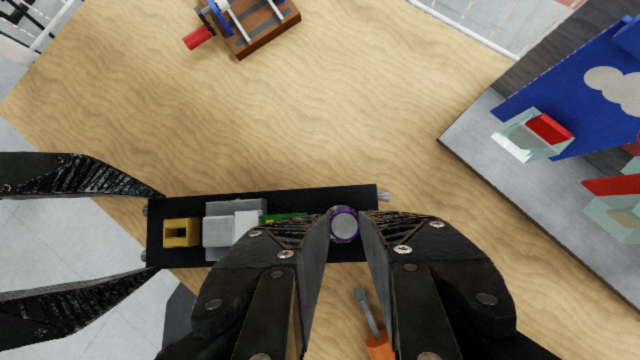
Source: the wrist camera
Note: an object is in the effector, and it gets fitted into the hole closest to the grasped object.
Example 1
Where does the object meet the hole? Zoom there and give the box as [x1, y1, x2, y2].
[290, 170, 390, 270]
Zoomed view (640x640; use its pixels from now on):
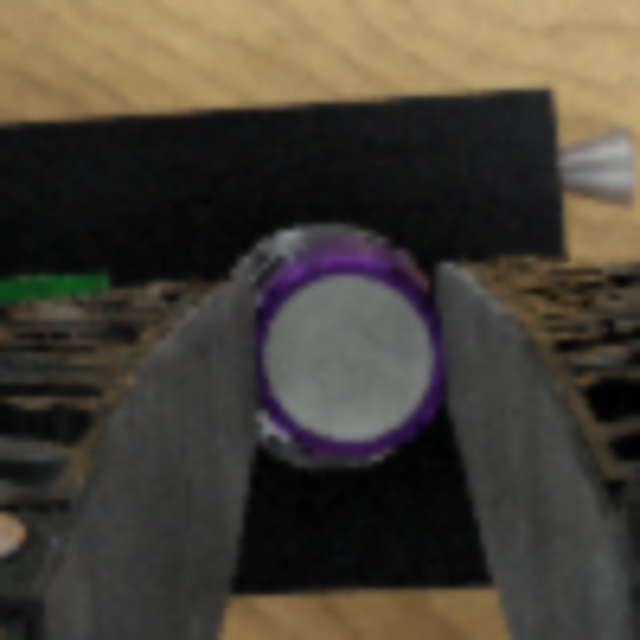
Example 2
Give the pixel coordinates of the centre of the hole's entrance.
[326, 346]
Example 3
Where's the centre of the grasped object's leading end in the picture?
[348, 332]
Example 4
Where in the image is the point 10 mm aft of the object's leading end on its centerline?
[347, 358]
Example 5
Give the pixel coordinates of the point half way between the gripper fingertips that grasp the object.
[346, 331]
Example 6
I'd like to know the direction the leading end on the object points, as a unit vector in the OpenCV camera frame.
[0.10, -0.06, 0.99]
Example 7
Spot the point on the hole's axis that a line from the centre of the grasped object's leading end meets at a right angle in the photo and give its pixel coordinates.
[326, 347]
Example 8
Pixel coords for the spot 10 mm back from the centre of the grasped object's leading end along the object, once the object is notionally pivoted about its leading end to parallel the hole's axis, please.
[347, 337]
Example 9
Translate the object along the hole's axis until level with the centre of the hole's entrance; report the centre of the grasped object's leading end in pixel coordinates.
[348, 330]
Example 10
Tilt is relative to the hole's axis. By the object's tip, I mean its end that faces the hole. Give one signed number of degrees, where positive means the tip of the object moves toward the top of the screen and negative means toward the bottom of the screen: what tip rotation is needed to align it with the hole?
-11
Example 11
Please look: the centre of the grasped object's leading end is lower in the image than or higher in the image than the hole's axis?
Higher
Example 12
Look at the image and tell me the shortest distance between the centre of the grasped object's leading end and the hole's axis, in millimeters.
2.5
